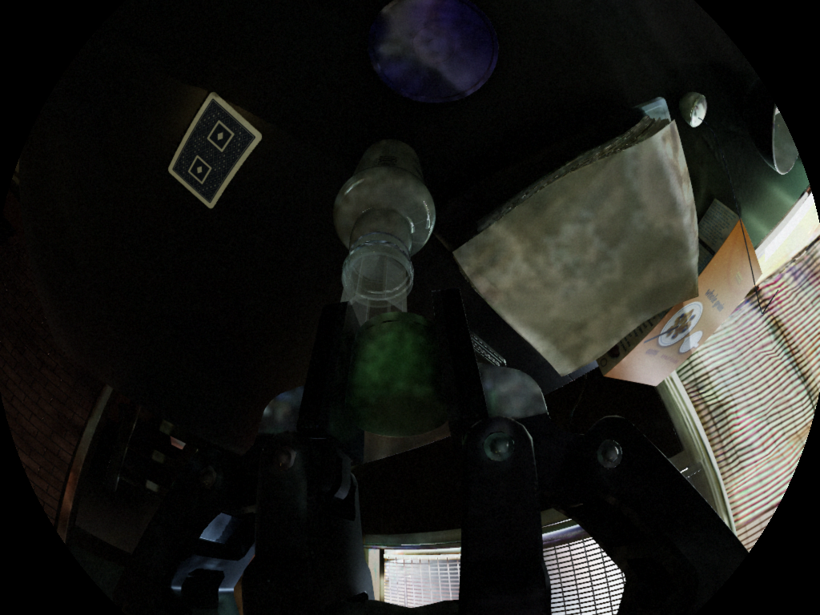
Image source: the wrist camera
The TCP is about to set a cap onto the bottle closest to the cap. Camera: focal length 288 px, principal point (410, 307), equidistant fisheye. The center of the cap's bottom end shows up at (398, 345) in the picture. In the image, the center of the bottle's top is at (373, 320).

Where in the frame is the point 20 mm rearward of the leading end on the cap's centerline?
(398, 406)
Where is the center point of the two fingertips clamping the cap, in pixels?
(396, 320)
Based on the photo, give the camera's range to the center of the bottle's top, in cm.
8.3 cm
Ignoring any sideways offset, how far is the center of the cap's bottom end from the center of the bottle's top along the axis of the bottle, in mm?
6.2 mm
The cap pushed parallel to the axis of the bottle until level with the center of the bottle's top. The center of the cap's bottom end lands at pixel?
(398, 328)
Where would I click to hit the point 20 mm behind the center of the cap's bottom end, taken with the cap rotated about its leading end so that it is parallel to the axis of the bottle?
(399, 409)
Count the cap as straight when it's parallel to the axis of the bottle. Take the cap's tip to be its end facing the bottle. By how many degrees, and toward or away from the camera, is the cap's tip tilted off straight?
4 degrees, away from the camera.
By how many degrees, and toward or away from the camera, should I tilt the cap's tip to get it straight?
4 degrees, toward the camera.
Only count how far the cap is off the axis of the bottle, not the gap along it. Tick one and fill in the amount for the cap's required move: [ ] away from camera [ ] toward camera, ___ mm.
Toward camera, 3.2 mm
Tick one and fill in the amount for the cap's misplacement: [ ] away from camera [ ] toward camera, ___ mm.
Away from camera, 3.2 mm
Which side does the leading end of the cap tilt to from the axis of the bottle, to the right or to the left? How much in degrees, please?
Right, 1°
